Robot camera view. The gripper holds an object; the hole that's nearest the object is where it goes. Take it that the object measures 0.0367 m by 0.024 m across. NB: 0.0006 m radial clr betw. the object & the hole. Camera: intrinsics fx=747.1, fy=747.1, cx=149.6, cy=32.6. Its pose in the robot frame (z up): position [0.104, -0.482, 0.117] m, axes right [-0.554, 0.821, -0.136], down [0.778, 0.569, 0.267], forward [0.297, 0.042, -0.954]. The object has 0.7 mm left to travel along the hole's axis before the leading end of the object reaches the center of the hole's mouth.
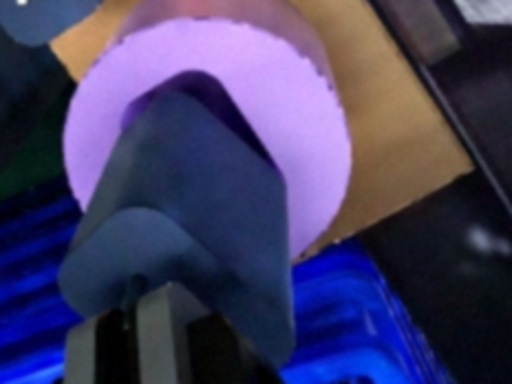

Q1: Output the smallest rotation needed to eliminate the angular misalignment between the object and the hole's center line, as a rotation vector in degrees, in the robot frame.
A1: [0, -2, 0]
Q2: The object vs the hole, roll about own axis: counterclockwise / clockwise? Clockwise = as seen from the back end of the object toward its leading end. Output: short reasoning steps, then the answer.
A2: Across its leading end, its midline runs from (137, 114) to (261, 224)
Matched to the hole, that would run from (152, 102) to (245, 234)
So it's rolled about 14° counterclockwise
Final answer: counterclockwise
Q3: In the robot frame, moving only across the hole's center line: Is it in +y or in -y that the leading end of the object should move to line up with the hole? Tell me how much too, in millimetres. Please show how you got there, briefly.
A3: Move right ≈ 0.2 mm, along [-0.45, 0.89, 0.00]
Move away from the camera ≈ -2.7 mm, along [0.89, 0.45, 0.00]
y: 0.2 × 0.89 + -2.7 × 0.45 = -1.0 mm
Final answer: -y, 1.0 mm
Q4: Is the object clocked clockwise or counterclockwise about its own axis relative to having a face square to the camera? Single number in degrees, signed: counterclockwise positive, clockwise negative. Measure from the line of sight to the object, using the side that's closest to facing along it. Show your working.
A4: Across its leading end, its midline runs from (137, 114) to (261, 224)
Square to the camera, that would run from (117, 153) to (284, 186)
So it's rolled about 34° clockwise
Final answer: -34
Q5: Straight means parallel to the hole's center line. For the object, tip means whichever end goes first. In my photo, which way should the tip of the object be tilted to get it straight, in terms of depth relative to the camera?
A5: Away from the camera
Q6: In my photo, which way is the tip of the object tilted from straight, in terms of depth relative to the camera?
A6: Toward the camera
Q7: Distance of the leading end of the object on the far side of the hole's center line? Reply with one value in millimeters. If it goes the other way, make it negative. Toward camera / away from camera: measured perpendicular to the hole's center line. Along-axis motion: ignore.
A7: 2.7
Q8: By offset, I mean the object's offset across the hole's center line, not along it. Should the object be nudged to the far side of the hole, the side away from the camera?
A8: No
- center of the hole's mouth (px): (203, 157)
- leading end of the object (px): (200, 169)
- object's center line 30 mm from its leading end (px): (186, 248)
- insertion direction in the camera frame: [0.14, -0.27, 0.95]
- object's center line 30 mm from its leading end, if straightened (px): (188, 243)
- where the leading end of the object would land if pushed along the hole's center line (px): (200, 168)
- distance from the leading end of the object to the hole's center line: 2.8 mm
